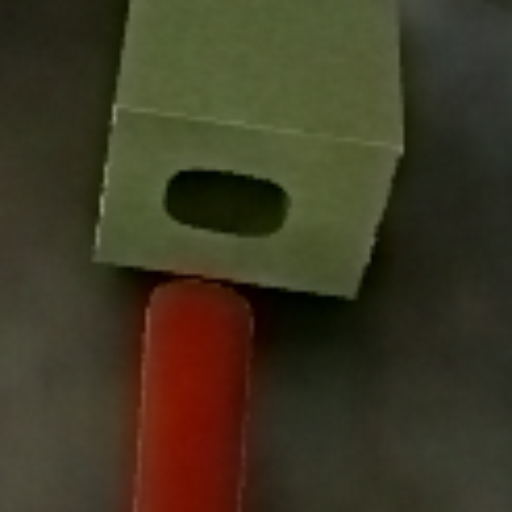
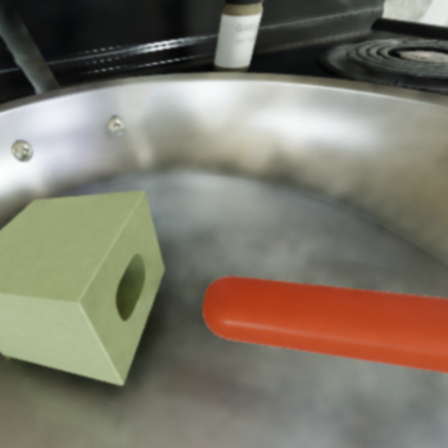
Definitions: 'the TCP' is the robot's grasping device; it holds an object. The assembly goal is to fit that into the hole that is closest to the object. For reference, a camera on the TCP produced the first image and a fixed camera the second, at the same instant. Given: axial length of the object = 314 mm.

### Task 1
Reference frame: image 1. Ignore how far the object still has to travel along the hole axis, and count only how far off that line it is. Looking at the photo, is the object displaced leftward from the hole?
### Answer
Yes
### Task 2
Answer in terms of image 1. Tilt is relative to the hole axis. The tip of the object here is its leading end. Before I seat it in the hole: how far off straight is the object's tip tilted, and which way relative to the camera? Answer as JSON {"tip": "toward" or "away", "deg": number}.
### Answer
{"tip": "toward", "deg": 4}
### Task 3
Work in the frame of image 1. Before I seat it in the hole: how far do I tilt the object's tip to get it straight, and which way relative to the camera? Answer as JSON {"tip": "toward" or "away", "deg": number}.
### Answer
{"tip": "away", "deg": 4}
